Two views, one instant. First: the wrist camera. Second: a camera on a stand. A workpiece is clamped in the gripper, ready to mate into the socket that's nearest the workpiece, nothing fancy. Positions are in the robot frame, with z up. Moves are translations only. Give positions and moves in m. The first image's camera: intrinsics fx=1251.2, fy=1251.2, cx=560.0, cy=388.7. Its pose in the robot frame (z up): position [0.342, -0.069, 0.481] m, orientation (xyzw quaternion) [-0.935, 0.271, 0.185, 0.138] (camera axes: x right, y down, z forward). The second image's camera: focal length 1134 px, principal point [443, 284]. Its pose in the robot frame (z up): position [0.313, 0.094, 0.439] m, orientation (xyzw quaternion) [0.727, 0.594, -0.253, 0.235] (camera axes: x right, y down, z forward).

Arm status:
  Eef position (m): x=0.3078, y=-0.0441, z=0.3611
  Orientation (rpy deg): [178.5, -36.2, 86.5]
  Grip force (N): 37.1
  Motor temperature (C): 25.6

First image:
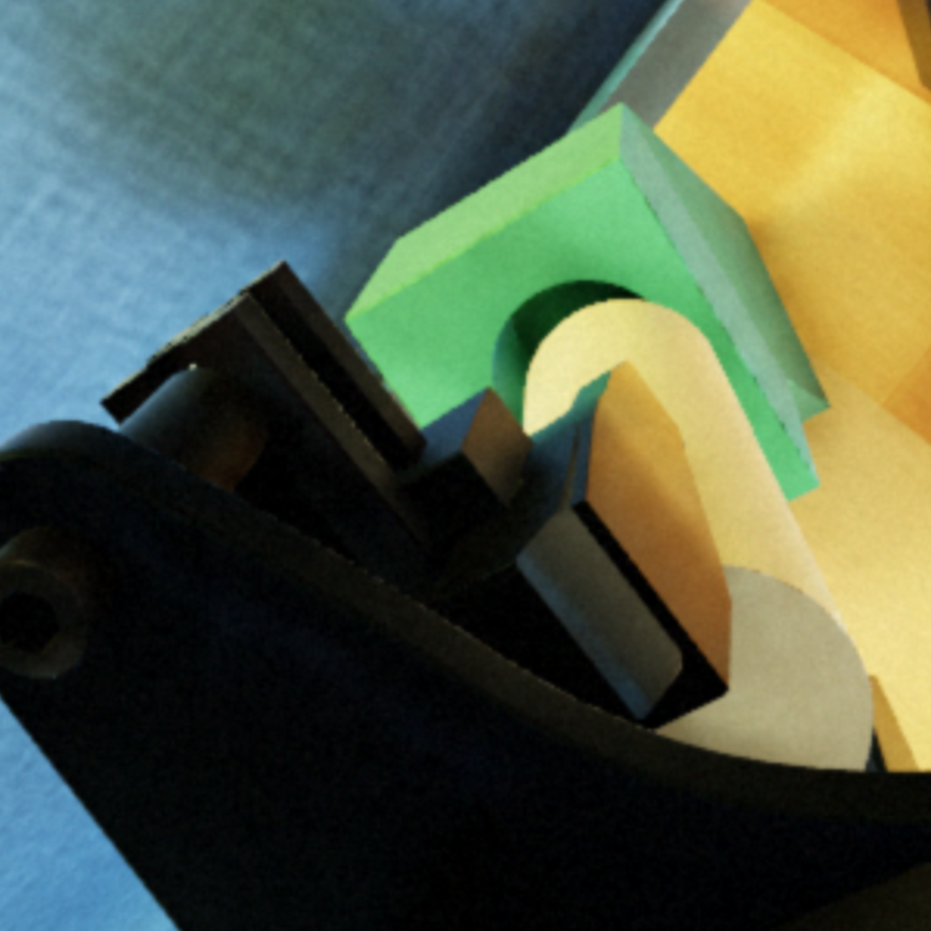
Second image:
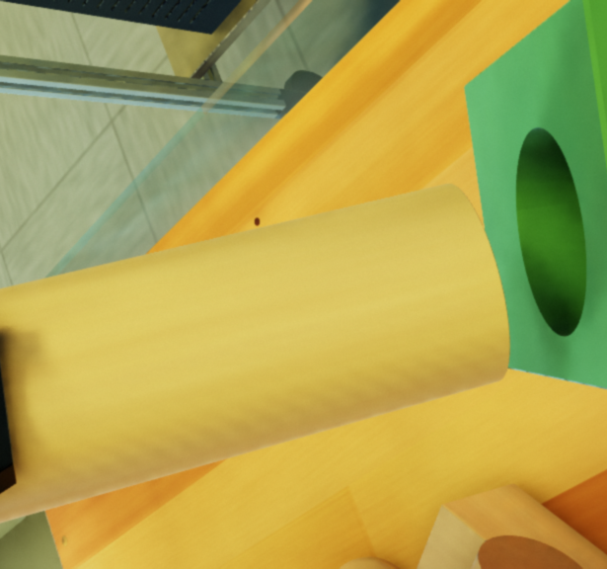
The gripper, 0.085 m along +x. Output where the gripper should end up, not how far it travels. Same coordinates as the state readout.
x=0.3928, y=-0.0441, z=0.3611
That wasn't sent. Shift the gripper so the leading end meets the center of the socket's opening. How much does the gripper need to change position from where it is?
x=-0.0053, y=0.0095, z=-0.0076
